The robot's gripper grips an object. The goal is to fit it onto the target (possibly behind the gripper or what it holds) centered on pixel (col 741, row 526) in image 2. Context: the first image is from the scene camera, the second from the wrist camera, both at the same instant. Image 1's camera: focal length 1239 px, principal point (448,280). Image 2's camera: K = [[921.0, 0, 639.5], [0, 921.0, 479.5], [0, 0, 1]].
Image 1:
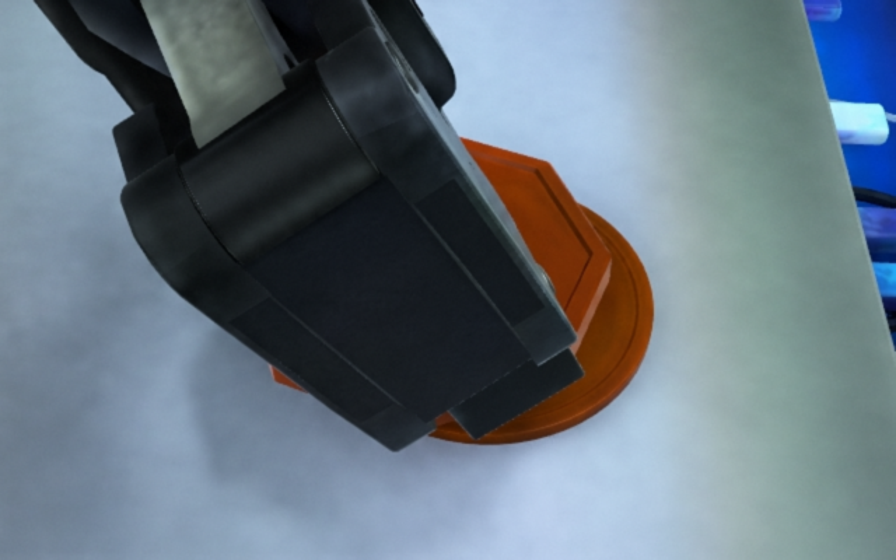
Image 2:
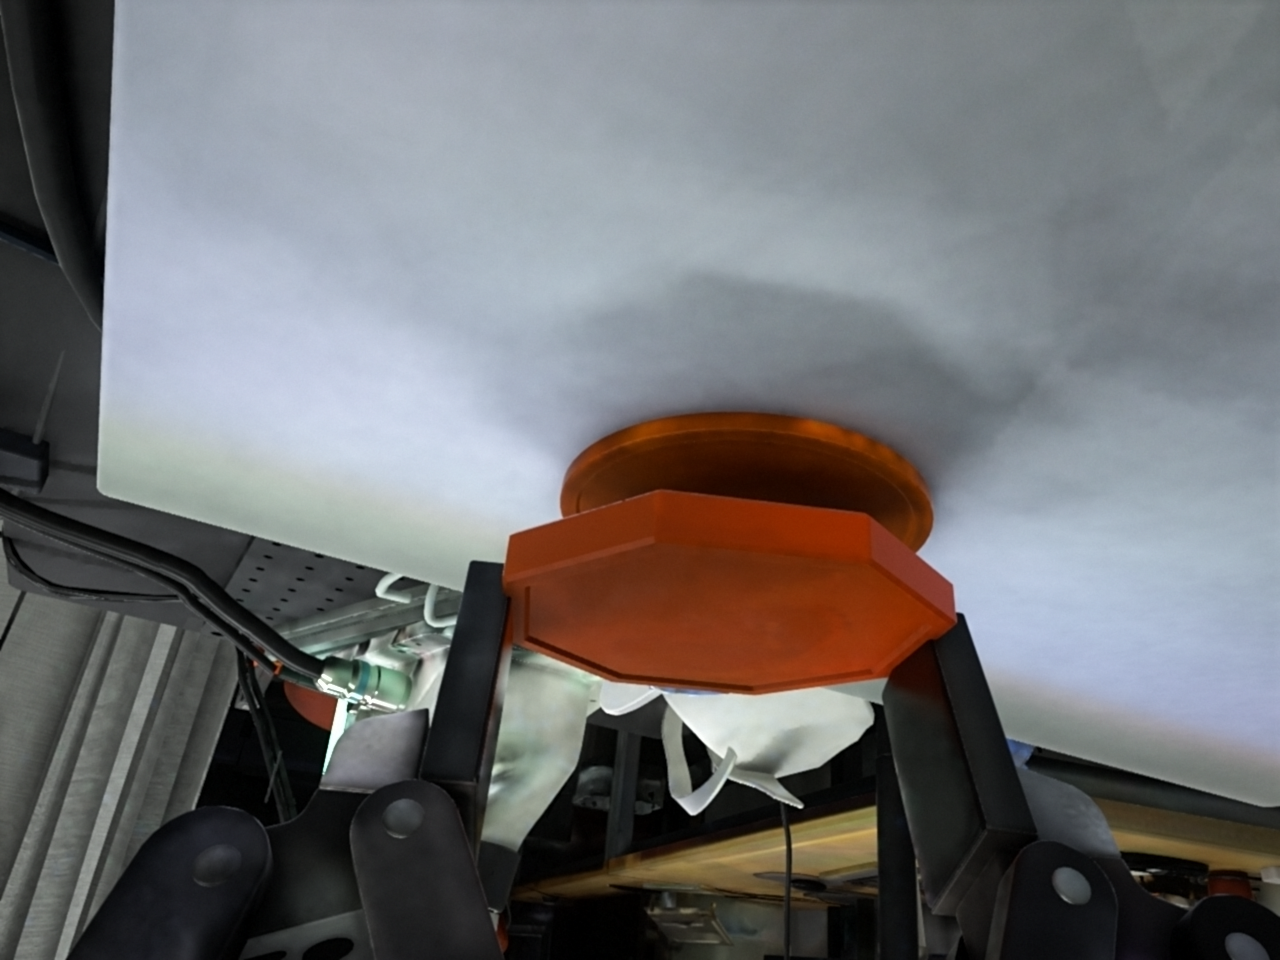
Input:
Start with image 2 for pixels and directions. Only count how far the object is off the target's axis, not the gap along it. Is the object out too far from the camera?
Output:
No
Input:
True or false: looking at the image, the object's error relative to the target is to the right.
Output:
False
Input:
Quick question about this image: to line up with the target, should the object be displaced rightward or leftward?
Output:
It should be displaced rightward.
